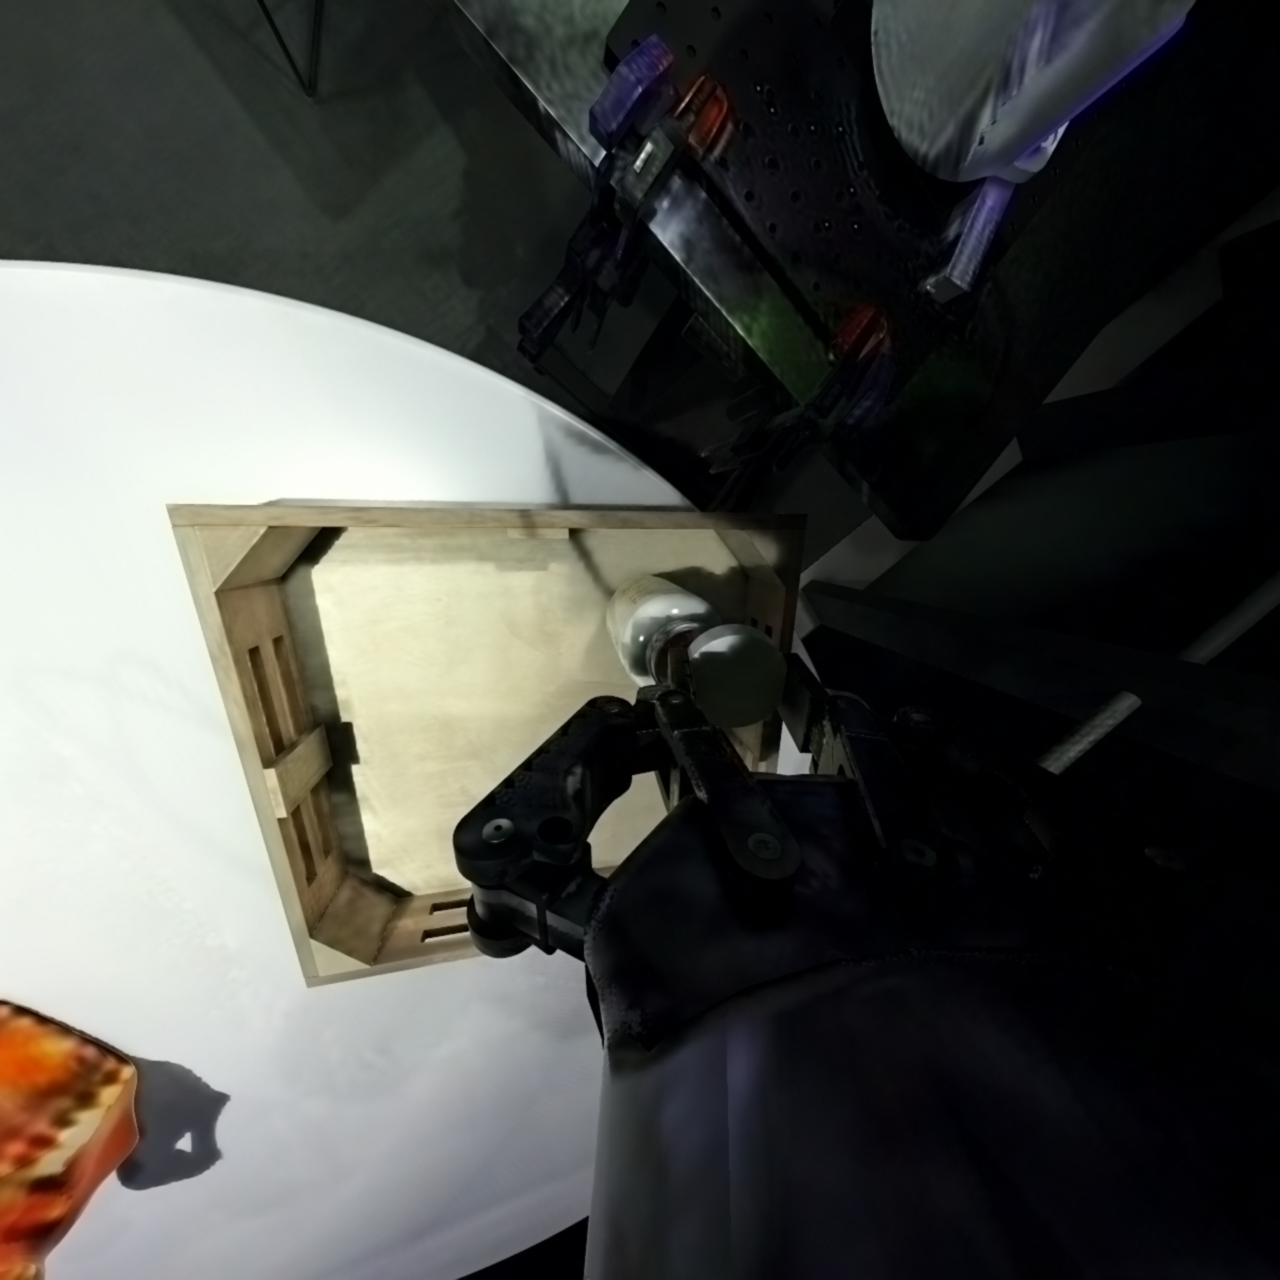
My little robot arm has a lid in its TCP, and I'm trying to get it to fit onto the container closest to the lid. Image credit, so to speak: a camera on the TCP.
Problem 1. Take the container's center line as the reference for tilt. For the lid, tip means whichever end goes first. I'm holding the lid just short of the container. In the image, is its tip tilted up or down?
Up

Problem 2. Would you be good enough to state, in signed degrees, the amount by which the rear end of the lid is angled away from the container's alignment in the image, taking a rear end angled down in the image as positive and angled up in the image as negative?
+5.3°

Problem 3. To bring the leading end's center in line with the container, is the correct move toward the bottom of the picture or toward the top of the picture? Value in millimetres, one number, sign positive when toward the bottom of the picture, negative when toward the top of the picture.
+6

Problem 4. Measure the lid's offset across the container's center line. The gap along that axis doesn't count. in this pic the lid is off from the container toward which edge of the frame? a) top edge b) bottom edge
a
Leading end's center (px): [730, 670]
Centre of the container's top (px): [690, 662]
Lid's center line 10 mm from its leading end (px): [735, 682]
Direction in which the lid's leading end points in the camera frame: [0.03, -0.37, 0.93]
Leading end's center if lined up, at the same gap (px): [711, 685]
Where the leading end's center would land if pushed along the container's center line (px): [706, 650]
